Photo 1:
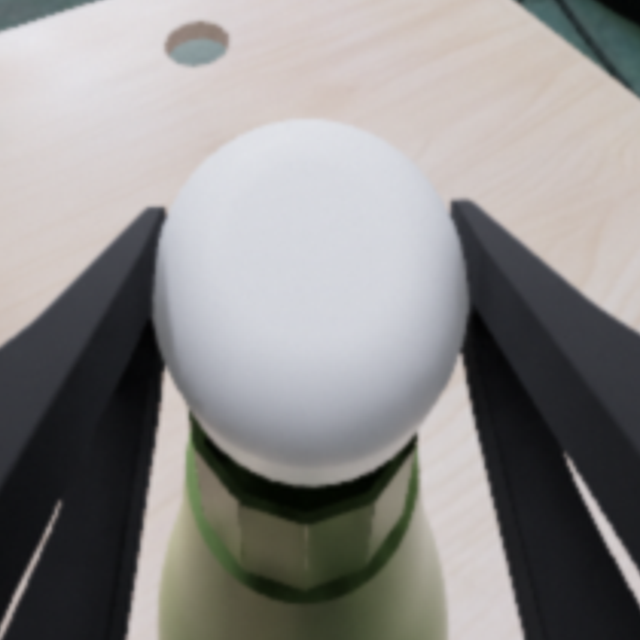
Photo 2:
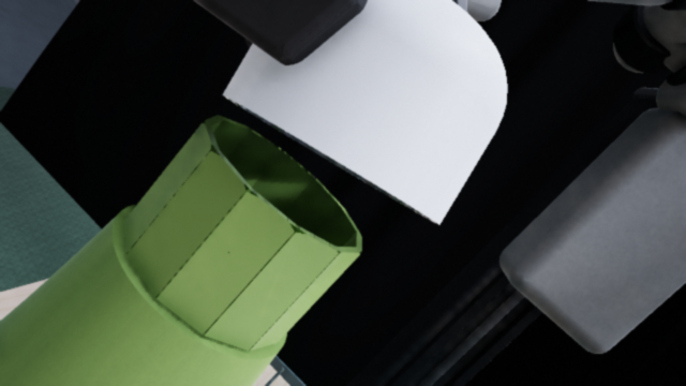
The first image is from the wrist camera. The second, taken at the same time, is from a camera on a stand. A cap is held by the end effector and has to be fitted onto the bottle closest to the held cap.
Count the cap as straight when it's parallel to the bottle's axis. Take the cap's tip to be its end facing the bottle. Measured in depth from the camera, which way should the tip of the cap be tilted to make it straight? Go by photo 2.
Away from the camera
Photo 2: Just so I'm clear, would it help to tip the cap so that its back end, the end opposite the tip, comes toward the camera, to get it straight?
Yes
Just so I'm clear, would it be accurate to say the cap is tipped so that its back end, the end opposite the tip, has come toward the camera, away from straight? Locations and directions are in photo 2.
No
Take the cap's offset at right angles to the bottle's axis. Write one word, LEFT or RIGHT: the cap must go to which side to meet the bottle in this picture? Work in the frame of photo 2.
LEFT
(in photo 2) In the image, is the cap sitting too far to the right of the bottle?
Yes
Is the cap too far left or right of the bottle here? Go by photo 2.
right
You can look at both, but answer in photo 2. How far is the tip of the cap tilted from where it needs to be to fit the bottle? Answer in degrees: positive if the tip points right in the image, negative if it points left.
+11°
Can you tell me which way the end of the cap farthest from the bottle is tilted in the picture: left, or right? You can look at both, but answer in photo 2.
Left
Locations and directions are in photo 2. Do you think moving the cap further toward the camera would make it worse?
Yes
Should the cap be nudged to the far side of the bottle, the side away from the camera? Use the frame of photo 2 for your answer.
Yes
